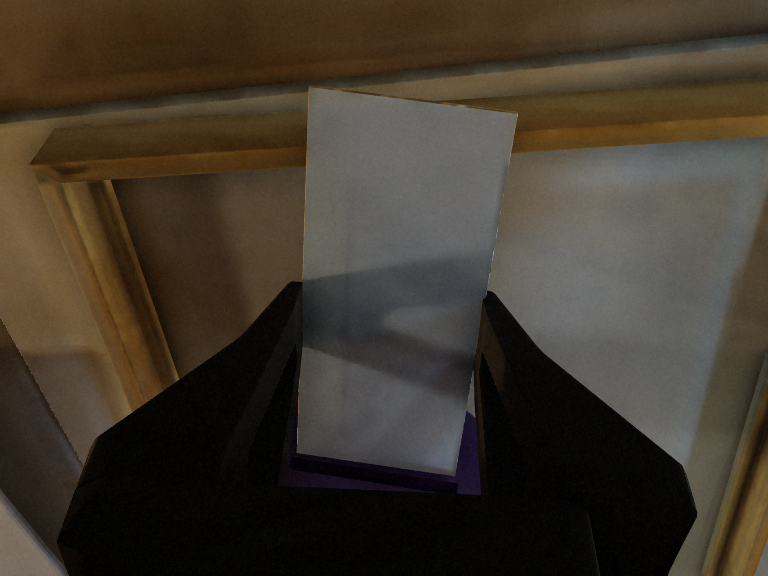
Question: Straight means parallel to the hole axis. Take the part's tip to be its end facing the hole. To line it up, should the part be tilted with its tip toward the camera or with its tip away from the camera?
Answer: Tilt it 8° with its tip away from the camera.
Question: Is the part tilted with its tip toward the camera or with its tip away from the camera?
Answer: It's tilted 8° with its tip toward the camera.
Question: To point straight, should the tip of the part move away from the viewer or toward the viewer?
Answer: away
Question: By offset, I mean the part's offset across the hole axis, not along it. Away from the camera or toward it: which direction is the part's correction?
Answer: Toward the camera.
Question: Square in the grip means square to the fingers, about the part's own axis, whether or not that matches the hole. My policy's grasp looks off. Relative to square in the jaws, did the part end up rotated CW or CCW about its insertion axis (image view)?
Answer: CW
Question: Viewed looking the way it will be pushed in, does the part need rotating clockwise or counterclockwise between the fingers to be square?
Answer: counterclockwise
